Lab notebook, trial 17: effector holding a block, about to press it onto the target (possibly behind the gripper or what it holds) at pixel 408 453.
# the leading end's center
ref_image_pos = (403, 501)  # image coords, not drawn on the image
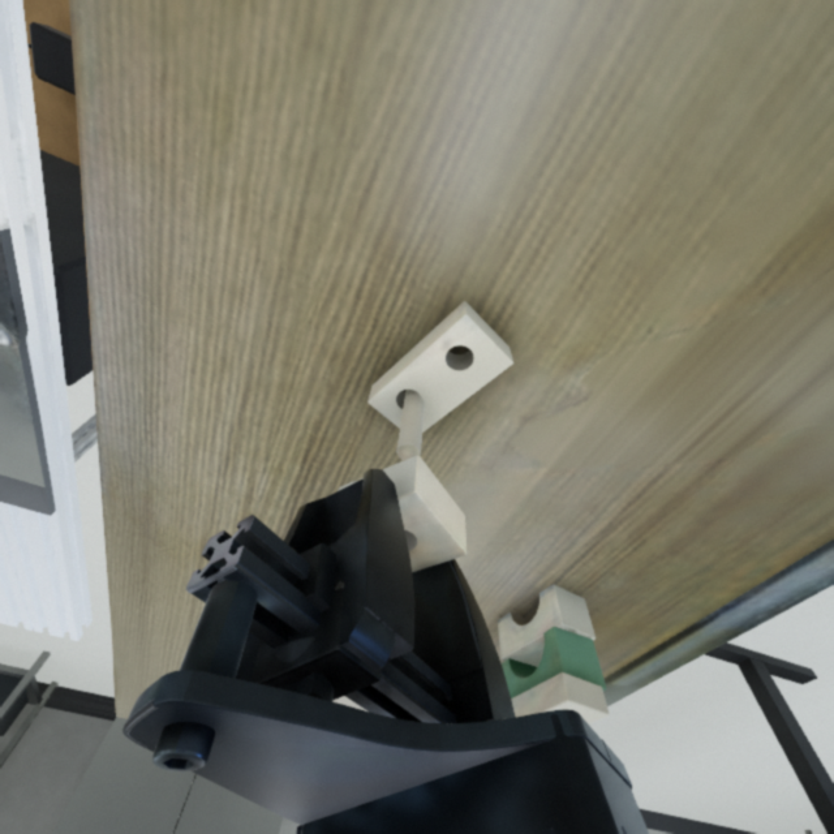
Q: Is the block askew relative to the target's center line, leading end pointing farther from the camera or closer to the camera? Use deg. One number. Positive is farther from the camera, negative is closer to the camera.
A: 0
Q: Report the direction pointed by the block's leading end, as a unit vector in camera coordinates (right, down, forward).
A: [0.06, -0.58, 0.81]
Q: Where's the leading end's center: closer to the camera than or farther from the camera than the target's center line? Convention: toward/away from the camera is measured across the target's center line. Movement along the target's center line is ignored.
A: closer
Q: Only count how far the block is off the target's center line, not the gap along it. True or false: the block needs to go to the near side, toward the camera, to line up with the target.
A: False
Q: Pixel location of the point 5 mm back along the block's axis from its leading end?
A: (402, 513)
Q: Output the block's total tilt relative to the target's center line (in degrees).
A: 0
